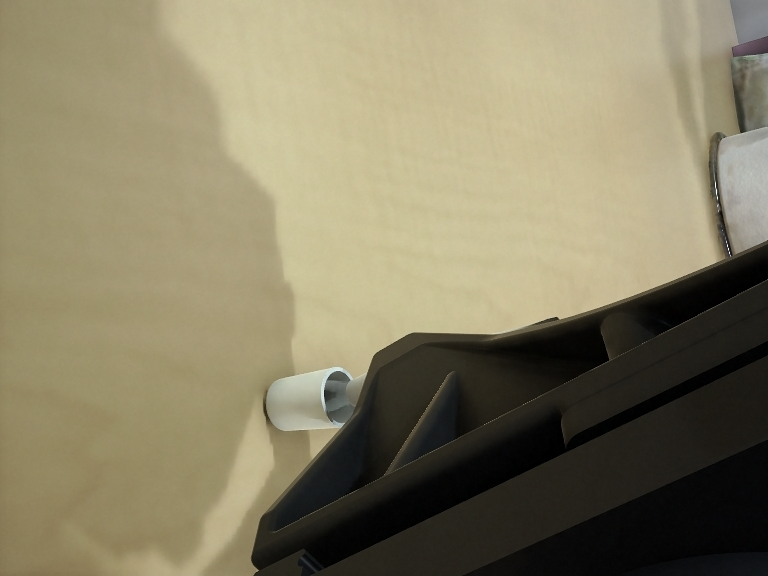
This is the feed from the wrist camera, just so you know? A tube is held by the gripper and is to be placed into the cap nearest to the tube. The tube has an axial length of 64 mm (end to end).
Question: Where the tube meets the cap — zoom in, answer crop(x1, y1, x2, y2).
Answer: crop(300, 340, 400, 440)
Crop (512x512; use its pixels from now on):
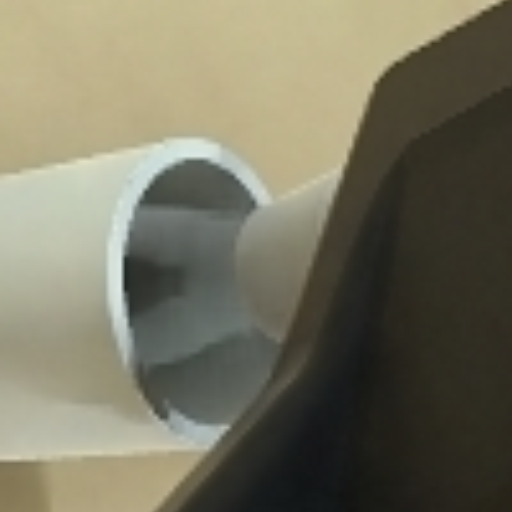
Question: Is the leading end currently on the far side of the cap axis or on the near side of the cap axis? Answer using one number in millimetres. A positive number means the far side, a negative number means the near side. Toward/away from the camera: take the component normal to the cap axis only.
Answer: +1.5
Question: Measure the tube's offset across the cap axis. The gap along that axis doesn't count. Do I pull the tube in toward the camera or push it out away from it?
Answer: Pull it in toward the camera, 1.5 mm.
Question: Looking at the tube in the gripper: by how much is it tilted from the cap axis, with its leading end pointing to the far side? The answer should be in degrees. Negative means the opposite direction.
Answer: +6
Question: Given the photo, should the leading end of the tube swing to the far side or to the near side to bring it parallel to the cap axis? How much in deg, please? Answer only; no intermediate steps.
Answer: near side, 6°
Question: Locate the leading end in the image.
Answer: (274, 274)
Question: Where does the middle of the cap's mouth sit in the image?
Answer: (206, 291)
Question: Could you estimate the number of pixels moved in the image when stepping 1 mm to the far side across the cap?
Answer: 12.4
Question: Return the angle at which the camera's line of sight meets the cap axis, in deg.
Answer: 53°
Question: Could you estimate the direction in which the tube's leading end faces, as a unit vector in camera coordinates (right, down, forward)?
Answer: [-0.76, 0.21, 0.61]
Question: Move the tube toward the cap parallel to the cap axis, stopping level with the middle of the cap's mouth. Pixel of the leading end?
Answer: (224, 280)
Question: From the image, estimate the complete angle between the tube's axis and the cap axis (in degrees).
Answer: 6°
